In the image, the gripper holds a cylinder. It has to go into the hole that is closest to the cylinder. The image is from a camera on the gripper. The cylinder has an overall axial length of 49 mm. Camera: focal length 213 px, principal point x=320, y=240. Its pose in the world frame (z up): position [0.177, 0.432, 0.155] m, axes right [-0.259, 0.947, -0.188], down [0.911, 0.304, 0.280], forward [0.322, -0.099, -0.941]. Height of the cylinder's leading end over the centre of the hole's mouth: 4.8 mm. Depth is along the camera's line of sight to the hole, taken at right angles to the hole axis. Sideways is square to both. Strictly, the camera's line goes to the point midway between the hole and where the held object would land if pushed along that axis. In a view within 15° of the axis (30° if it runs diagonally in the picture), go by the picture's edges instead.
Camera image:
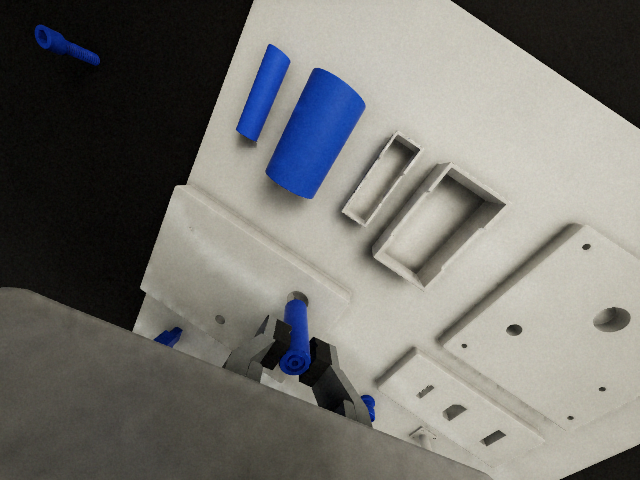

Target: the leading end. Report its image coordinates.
x=295, y=308
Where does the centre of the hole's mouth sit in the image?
x=297, y=301
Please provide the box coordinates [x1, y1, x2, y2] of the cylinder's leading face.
[284, 299, 306, 318]
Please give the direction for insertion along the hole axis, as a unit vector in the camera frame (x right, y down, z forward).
[0.19, -0.28, 0.94]
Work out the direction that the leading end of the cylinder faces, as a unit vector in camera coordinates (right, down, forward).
[-0.10, -0.25, 0.96]
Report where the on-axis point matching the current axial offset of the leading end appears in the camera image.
x=295, y=304
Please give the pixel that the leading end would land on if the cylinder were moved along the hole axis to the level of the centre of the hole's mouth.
x=297, y=305
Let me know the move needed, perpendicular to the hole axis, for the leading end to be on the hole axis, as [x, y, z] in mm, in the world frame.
[-3.2, -0.9, 0.0]
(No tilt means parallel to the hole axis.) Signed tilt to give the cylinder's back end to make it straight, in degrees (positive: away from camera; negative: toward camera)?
+9°
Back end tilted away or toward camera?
toward
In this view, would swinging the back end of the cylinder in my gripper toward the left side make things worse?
No
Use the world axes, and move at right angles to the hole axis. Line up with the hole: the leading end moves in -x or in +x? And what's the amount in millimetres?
3.2 mm -x
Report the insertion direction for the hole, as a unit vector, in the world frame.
[0.00, 0.00, -1.00]
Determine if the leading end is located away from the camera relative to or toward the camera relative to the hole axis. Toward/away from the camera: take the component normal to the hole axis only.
Away
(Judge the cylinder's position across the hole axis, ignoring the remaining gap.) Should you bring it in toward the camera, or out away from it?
In toward the camera
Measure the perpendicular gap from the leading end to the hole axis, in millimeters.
3.3
